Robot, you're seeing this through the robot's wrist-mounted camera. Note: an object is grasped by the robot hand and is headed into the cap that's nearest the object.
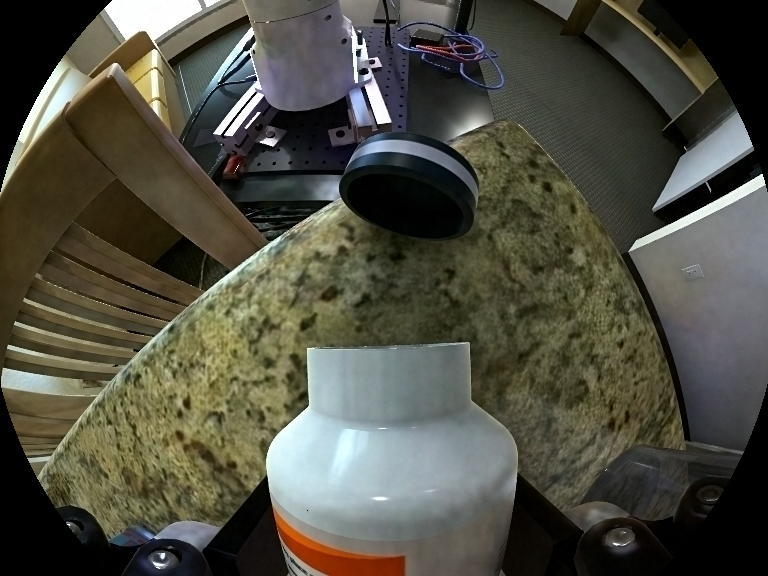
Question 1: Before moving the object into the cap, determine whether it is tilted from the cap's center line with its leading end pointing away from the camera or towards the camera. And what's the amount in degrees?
Away, 1°

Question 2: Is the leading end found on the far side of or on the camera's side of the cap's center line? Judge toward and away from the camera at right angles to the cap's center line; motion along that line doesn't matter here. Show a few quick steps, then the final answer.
Leading end at (388, 346), cap at (404, 211)
Gap along the axis ≈ 37.1 mm
Pushed straight in, it lands at (433, 187)
Its miss has a component of 30.9 px towards the camera
Scale that way ≈ 1.9 px/mm
Offset = 30.9 / 1.9 = 16.3 mm
So: Camera's side

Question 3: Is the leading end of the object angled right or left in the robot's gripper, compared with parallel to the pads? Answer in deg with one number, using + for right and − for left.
0

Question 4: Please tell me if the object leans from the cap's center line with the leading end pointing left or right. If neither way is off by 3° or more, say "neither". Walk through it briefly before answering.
Leading end at (388, 346)
50 mm back along its center line: (394, 547)
If it were straight, that would be at (326, 537)
The difference has a component of 67.5 px right
At about 4.24 px/mm, that's 67.5 / 4.24 = 15.9 mm
Its rear end leans asin(15.9 / 50) = 19° that way, so its leading end points left
So: Left
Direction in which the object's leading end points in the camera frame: [-0.03, -0.98, 0.20]
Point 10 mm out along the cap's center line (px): (394, 242)
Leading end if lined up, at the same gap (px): (364, 338)
